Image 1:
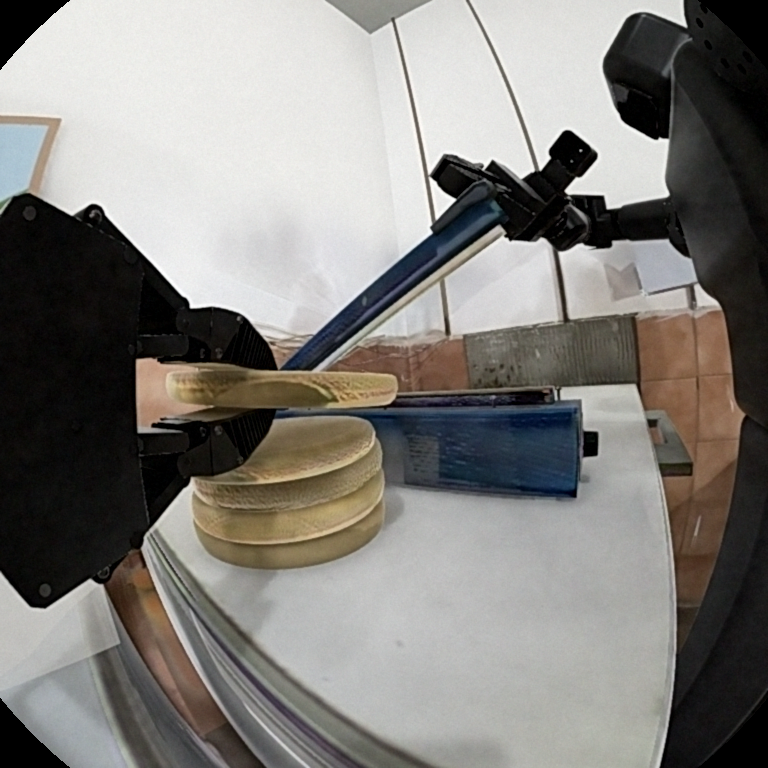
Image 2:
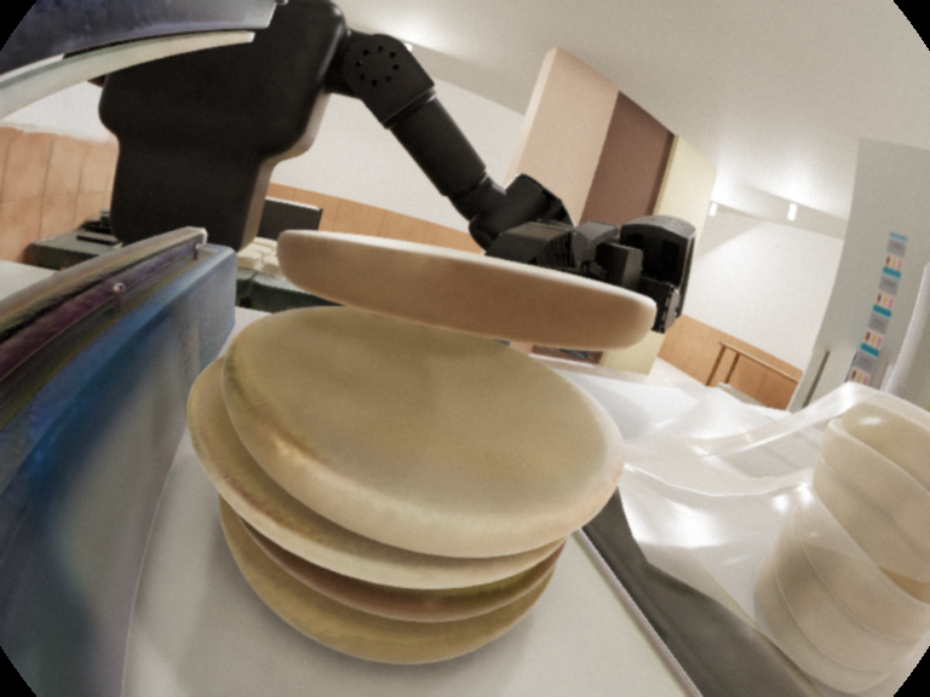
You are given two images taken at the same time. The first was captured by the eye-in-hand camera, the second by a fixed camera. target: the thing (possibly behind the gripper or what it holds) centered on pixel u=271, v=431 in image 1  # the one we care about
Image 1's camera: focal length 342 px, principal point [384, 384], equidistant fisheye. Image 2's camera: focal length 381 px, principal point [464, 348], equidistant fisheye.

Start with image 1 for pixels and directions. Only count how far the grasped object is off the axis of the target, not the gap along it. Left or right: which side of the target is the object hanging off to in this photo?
right
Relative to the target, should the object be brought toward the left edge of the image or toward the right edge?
It should be brought toward the left edge.
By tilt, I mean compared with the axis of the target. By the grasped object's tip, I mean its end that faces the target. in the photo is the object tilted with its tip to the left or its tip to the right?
left
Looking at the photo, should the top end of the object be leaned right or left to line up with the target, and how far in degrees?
Left, 7°
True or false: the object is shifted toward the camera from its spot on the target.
True
